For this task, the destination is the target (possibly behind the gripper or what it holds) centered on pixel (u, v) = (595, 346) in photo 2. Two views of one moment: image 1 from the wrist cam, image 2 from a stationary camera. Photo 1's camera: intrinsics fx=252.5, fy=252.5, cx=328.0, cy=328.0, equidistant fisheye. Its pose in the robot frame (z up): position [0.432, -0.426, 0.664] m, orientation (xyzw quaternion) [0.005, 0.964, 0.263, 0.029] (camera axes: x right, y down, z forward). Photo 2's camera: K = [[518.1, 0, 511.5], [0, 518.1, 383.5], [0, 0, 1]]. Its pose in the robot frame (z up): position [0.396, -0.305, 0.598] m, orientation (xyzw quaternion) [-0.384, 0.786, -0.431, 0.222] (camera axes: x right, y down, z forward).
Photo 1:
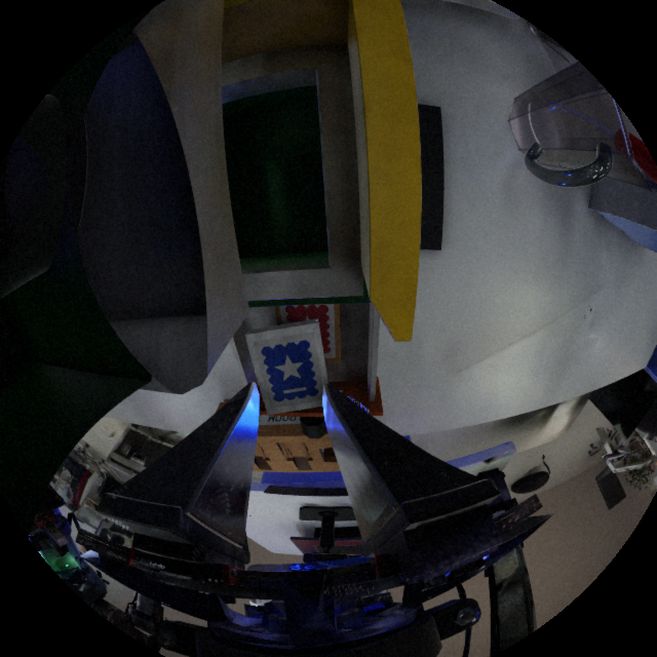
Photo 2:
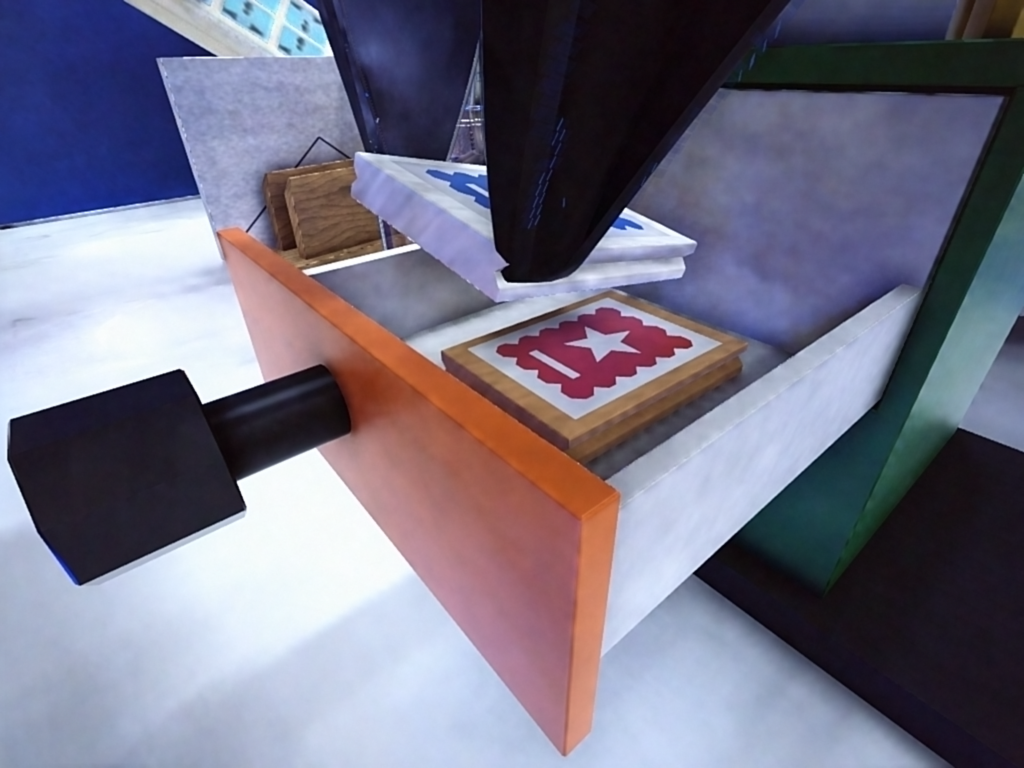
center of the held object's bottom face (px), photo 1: (290, 366)
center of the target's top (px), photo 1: (309, 330)
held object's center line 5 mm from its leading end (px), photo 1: (290, 371)
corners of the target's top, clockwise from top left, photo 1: (273, 292), (340, 291), (340, 363), (283, 362)
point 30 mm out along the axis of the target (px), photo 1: (300, 369)
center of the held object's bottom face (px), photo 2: (528, 240)
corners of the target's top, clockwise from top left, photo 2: (439, 349), (612, 289), (752, 343), (567, 441)
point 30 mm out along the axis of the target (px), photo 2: (610, 152)
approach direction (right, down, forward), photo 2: [0.02, 0.85, 0.53]
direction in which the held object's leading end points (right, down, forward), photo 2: [-0.27, 0.81, 0.52]
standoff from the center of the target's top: 18.0 mm
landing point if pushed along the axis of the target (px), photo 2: (528, 347)
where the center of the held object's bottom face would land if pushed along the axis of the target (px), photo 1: (296, 345)
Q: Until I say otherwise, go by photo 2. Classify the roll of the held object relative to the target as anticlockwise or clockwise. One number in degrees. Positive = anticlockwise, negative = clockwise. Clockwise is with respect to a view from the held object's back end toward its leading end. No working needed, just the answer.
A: 6
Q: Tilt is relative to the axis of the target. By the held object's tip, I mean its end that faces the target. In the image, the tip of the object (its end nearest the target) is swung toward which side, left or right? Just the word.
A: left
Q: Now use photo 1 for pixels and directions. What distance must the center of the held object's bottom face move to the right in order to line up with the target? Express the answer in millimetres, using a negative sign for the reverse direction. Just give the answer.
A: 4.2
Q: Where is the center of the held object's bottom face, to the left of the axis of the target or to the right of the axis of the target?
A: left
